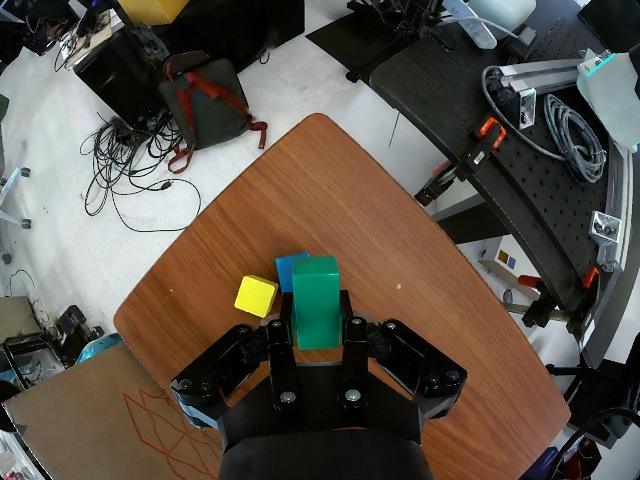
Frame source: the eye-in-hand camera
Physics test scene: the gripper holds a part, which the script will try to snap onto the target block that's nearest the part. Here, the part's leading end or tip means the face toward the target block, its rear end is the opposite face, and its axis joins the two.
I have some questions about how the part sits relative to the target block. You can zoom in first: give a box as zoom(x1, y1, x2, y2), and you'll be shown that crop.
zoom(230, 220, 380, 370)
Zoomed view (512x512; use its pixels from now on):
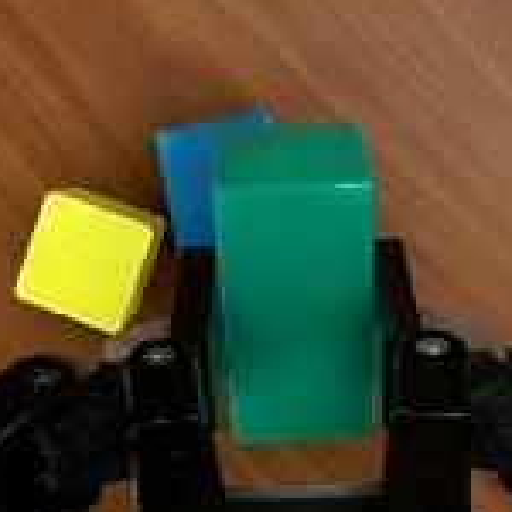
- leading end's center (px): (294, 249)
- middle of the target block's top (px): (235, 241)
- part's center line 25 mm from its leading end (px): (296, 313)
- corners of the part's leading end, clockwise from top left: (218, 124), (360, 119), (360, 357), (236, 361)
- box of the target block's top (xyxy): [152, 107, 320, 371]
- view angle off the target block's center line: 6°
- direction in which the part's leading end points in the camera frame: [-0.03, -0.32, 0.95]
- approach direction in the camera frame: [-0.02, 0.09, 1.00]
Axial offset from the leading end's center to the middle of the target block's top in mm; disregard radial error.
Can't tell exactly from nearly end-on: about 9 to 33 mm. A side view would help.
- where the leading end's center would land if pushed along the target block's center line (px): (293, 239)
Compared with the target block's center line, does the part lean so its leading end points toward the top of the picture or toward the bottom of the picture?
up
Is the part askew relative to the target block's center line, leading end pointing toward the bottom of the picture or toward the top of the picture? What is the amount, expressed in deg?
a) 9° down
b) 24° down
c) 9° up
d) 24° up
d
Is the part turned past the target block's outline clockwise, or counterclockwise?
clockwise
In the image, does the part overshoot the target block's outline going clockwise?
Yes.
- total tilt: 24°
